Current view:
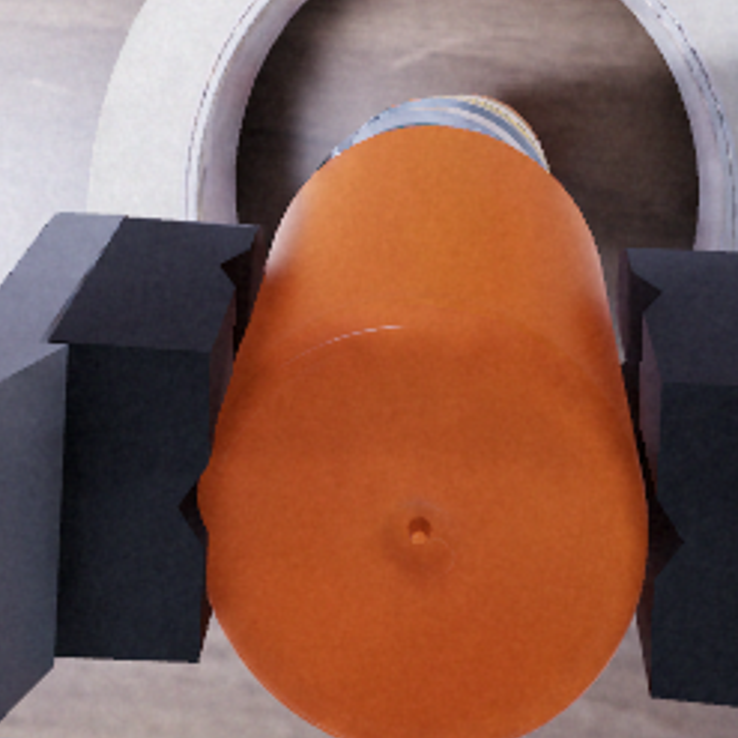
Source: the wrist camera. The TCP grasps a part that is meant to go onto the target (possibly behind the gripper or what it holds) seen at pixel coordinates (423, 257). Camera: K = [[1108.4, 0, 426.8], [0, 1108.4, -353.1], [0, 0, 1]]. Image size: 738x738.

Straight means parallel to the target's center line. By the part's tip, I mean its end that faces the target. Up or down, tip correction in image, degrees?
Down 22°
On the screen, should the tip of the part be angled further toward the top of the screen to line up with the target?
No
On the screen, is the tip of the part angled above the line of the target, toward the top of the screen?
Yes
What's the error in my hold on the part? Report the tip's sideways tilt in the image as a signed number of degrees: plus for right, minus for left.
-2°
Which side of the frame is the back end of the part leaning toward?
Right
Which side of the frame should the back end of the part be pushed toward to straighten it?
Left
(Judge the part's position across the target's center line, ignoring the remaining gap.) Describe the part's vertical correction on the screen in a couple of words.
Move it up
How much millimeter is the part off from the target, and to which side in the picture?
2 mm to the right
